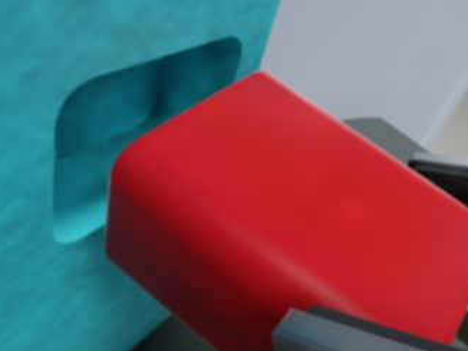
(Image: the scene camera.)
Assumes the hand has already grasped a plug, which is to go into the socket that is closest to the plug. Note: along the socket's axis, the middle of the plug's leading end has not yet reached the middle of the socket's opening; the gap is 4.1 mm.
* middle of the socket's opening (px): (157, 135)
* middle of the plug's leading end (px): (185, 157)
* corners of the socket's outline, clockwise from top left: (55, 88), (248, 30), (212, 160), (51, 255)
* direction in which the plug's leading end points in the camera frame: [-0.79, -0.59, 0.20]
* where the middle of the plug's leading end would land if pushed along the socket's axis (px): (166, 145)
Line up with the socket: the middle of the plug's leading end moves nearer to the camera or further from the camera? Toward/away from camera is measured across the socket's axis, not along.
nearer
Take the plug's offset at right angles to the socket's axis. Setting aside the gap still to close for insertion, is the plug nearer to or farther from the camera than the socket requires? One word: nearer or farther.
farther
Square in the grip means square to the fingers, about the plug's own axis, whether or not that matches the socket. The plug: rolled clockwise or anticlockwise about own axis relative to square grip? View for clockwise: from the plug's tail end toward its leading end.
anticlockwise
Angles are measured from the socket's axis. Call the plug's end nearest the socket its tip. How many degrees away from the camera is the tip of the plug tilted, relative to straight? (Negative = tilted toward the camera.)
-3°
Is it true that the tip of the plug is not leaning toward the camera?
No
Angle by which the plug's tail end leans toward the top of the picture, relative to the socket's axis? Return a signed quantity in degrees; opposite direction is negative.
-2
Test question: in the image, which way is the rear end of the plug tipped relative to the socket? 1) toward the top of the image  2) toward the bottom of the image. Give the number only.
2
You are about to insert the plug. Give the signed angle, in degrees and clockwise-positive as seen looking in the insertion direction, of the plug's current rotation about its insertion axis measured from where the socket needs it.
-7°
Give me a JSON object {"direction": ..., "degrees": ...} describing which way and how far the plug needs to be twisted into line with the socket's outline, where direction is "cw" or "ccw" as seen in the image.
{"direction": "cw", "degrees": 7}
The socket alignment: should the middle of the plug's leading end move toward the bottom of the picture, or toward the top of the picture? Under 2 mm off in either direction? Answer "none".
none
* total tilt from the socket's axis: 4°
